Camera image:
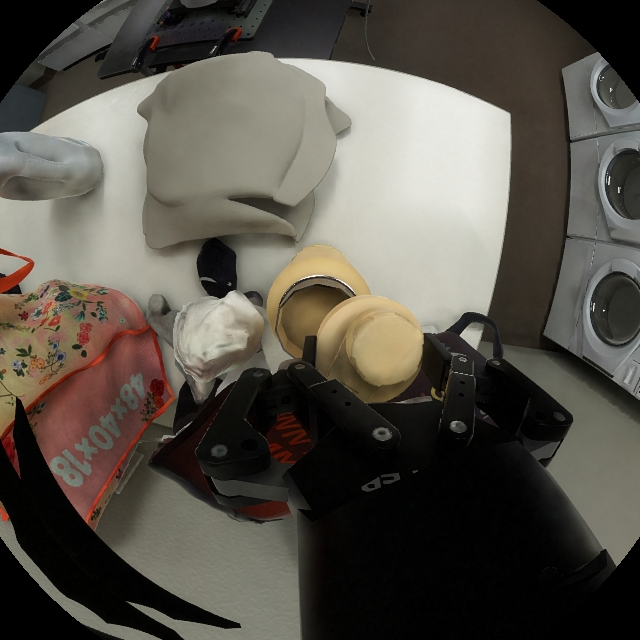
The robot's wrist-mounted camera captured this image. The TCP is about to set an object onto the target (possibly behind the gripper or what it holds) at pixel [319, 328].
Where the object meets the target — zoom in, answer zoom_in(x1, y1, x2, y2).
zoom_in(190, 180, 500, 490)
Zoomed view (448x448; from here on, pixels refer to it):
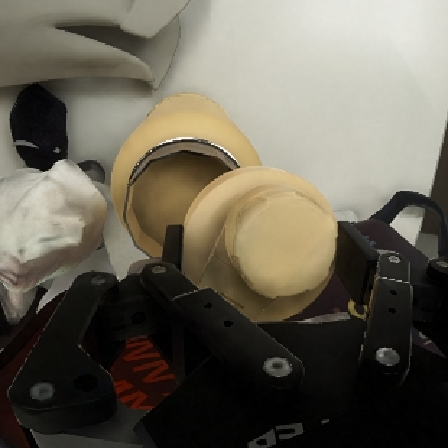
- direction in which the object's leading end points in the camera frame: [-0.02, -0.18, 0.98]
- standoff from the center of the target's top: 11.2 mm
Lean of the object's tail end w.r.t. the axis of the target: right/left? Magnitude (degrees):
right, 3.0°
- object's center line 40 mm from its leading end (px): [274, 269]
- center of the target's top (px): [187, 213]
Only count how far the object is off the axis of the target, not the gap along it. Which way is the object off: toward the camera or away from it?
Away from the camera, 15.1 mm.
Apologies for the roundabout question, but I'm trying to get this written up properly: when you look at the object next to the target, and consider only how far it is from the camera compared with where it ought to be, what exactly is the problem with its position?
It's too far from the camera
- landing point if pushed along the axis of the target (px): [251, 230]
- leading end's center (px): [255, 239]
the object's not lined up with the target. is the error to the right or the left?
to the right
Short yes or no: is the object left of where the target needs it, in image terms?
No
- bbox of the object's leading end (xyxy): [181, 166, 324, 306]
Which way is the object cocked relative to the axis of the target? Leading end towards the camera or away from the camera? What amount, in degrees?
away, 8.3°
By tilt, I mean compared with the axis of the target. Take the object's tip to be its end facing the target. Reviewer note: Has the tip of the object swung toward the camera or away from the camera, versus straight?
The tip has swung 8.3° away from the camera.
